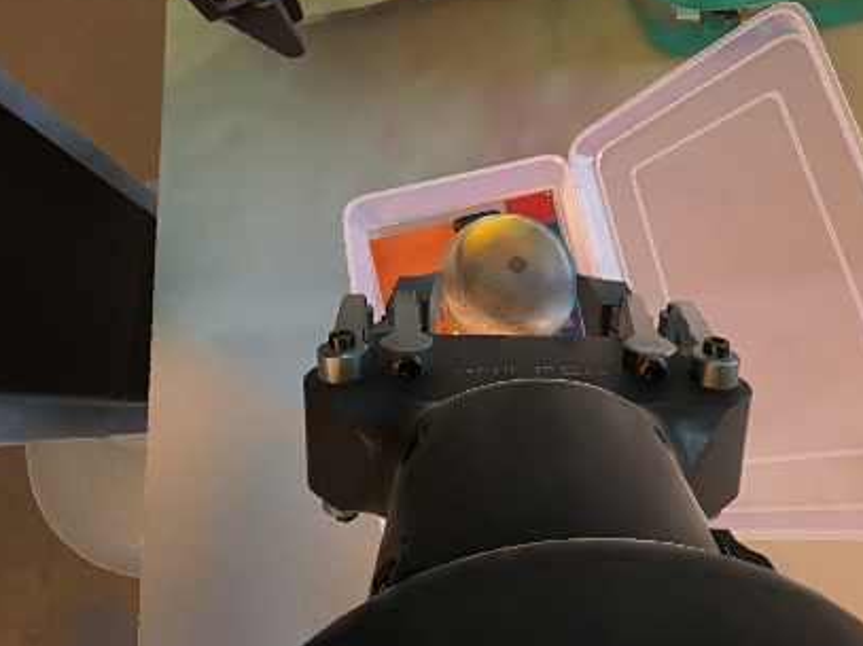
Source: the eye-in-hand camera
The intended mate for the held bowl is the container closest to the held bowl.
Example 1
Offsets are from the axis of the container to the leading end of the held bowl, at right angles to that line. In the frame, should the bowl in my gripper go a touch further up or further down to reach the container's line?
down
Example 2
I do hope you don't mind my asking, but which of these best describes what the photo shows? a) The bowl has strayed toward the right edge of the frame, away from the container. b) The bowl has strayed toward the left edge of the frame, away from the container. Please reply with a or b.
a
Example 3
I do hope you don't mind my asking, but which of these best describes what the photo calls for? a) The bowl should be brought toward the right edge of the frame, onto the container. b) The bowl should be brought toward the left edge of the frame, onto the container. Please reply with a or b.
b
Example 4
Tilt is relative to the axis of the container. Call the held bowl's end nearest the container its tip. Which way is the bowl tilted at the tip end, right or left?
Left
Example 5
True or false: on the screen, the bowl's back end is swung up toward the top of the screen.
True
